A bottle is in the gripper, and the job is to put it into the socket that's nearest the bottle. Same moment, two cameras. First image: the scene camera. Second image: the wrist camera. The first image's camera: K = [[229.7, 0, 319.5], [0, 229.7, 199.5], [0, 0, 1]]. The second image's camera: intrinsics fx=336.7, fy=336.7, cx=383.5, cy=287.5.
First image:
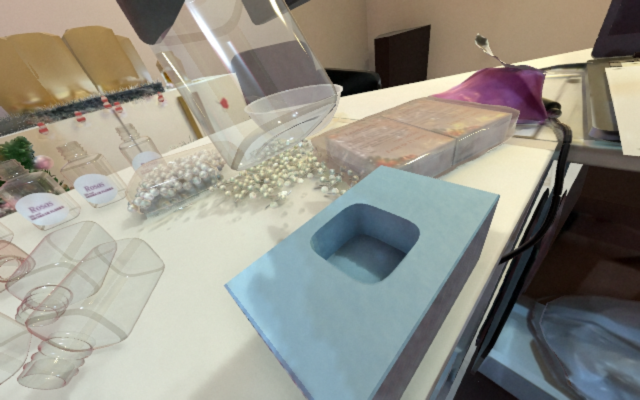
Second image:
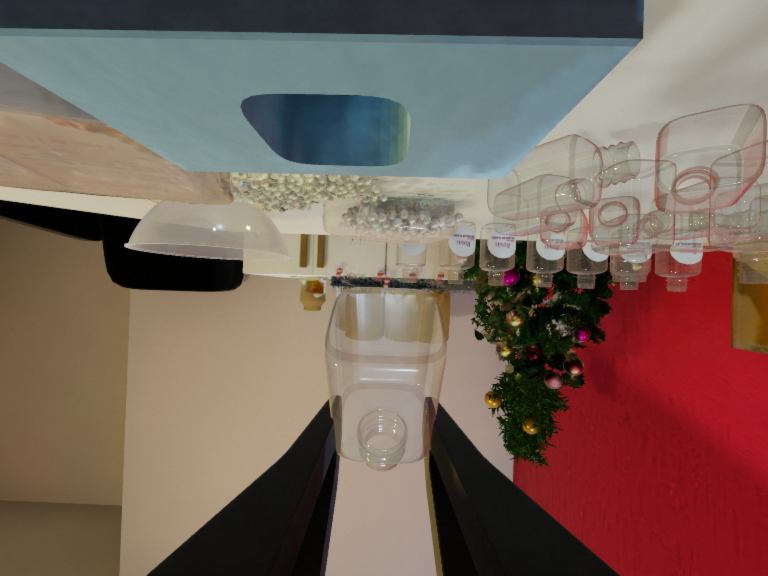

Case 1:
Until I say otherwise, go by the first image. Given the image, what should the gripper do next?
Tilt the bottle's tail end 21° right and 28° closer to the camera, pivoting on its leading end. Move the bottle 0.0174 m right and 0.0020 m closer to the camera. Then guide it straight in.
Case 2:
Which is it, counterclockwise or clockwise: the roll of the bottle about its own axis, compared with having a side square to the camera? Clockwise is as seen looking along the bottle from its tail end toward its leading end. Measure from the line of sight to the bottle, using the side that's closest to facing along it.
Counterclockwise
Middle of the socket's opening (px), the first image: (363, 235)
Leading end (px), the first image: (286, 141)
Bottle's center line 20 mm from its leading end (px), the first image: (243, 73)
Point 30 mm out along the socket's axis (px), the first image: (355, 157)
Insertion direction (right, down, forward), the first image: [0.18, 0.80, 0.57]
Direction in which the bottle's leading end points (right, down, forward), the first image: [0.53, 0.84, 0.10]
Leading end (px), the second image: (386, 315)
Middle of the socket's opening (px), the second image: (334, 137)
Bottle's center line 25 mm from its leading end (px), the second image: (384, 383)
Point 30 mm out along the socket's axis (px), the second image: (329, 281)
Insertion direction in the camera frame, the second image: [0.03, -1.00, 0.01]
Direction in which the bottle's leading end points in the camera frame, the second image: [0.03, -0.83, -0.56]
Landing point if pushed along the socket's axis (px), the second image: (391, 162)
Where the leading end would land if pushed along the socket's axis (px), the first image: (313, 240)
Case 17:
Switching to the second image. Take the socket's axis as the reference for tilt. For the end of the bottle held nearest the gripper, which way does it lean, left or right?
right
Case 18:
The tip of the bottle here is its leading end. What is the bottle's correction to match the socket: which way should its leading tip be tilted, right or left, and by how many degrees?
Right, 2 degrees
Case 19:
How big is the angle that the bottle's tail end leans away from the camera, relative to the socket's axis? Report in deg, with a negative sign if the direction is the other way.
+34
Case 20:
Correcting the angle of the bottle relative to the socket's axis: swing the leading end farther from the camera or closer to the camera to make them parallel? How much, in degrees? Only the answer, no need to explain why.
34° farther
